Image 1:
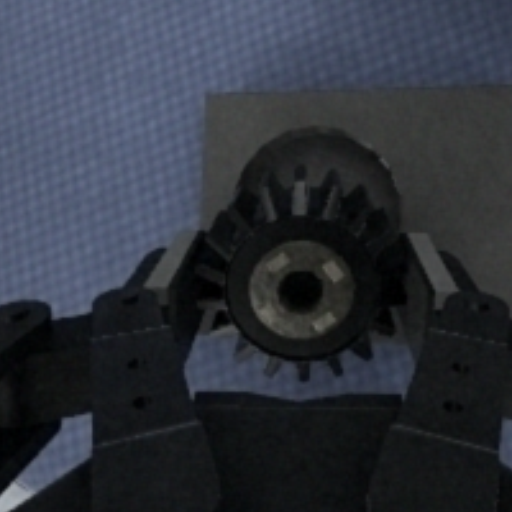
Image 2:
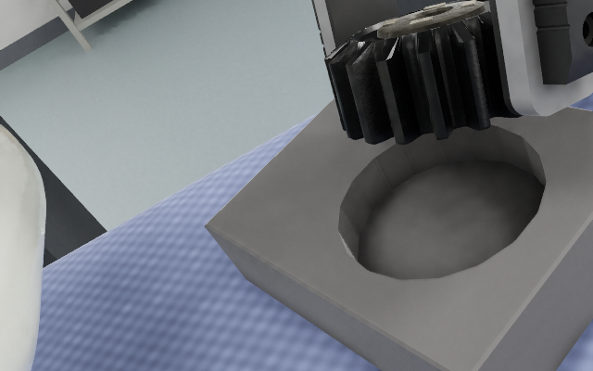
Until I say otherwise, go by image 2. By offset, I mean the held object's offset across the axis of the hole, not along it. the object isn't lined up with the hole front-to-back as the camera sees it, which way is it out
back, away from the camera

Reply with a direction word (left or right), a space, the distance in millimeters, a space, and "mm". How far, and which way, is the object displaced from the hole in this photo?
right 11.0 mm

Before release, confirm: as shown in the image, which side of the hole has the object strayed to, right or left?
Right

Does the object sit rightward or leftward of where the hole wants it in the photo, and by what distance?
Rightward, 11.0 mm

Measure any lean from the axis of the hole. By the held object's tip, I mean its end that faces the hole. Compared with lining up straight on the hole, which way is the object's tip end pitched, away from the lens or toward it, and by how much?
Toward the lens, 20°

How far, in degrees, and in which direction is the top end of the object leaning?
9° to the right

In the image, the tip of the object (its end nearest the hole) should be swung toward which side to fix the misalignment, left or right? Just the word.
right
